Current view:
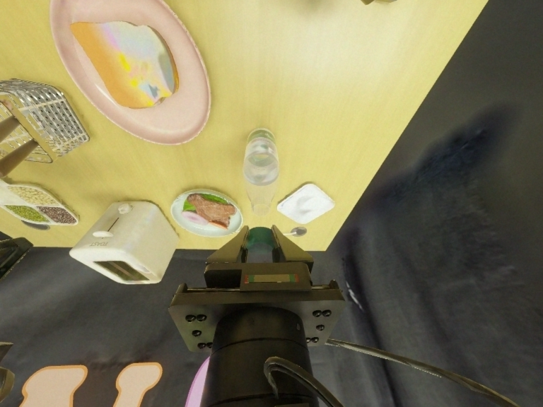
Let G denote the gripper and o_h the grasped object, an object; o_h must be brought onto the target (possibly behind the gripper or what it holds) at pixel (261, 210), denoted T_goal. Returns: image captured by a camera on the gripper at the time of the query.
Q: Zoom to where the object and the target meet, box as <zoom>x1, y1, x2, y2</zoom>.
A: <zoom>210, 160, 310, 260</zoom>
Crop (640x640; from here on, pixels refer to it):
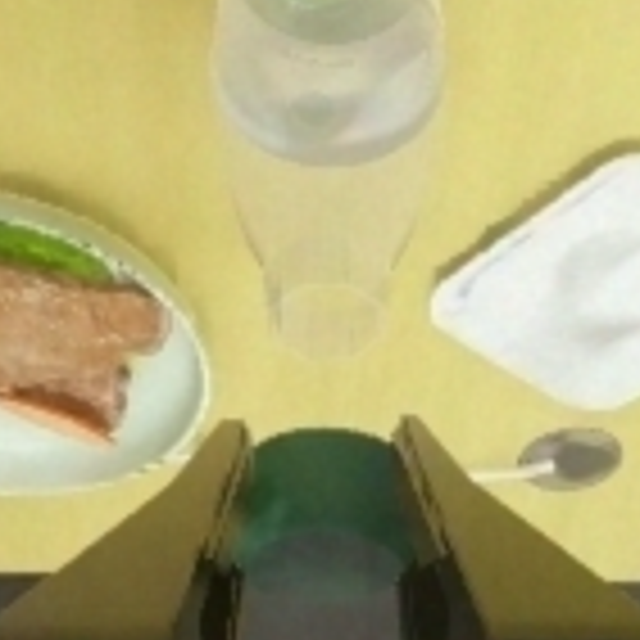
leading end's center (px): (325, 474)
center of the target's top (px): (327, 324)
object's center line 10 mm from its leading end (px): (323, 524)
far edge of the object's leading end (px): (325, 517)
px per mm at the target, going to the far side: 3.4
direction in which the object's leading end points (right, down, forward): [-0.02, -0.75, 0.66]
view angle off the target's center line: 47 degrees
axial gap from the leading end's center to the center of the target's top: 32.5 mm
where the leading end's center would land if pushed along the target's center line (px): (326, 342)
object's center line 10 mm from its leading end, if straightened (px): (324, 522)
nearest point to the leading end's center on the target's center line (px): (326, 457)

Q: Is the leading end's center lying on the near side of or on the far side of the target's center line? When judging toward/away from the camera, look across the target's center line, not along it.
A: far side

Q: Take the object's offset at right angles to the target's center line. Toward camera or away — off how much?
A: 5.4 mm away from the camera.

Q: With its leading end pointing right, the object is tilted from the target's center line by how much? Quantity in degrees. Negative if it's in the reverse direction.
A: 1
